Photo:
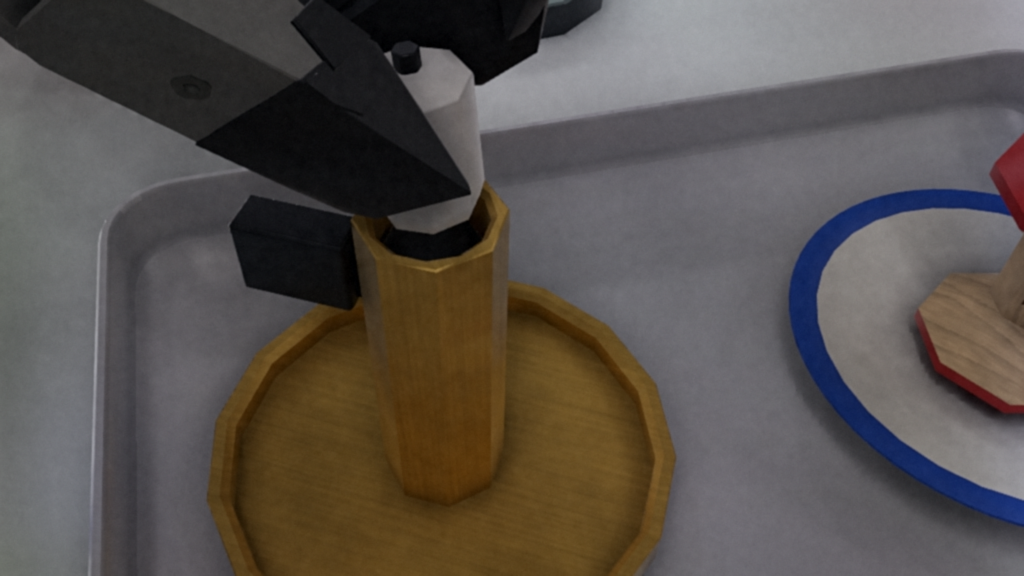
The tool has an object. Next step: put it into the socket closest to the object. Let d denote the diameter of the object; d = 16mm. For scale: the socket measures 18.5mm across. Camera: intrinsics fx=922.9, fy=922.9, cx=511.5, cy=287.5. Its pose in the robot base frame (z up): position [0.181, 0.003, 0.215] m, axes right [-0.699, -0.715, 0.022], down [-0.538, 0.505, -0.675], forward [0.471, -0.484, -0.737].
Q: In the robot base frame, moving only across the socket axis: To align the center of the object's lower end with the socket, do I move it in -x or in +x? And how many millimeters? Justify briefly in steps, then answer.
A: Move right ≈ 0.0 mm, along [-0.63, -0.78, 0.00]
Move away from the camera ≈ 0.4 mm, along [0.78, -0.63, 0.00]
x: 0.0 × -0.63 + 0.4 × 0.78 = 0.3 mm
Final answer: +x, 0.3 mm
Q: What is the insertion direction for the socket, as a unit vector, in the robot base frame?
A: [0.00, 0.00, -1.00]
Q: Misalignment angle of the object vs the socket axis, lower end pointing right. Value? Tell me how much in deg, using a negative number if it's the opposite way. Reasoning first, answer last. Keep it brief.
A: Lower end at (430, 201)
20 mm back along its center line: (412, 92)
If it were straight, that would be at (424, 93)
The difference has a component of 12.0 px left
At about 7.28 px/mm, that's 12.0 / 7.28 = 1.6 mm
Its back end leans asin(1.6 / 20) = 5° that way, so its lower end points right
Final answer: 5
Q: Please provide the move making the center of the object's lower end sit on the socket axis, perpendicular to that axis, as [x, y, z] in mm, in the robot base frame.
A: [0.3, -0.2, 0.0]
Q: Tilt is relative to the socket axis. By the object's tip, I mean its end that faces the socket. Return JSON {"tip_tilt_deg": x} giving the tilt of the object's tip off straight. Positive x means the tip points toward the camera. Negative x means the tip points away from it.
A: {"tip_tilt_deg": 2}
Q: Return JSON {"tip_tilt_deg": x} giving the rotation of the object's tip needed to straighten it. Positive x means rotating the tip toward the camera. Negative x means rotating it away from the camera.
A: {"tip_tilt_deg": -2}
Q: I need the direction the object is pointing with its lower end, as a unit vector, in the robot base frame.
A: [-0.07, -0.05, -1.00]
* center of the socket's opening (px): (431, 213)
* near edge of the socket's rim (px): (433, 258)
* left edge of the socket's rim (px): (368, 217)
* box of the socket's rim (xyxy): [370, 173, 492, 258]
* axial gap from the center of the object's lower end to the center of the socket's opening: 2.9 mm
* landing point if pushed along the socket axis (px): (431, 215)
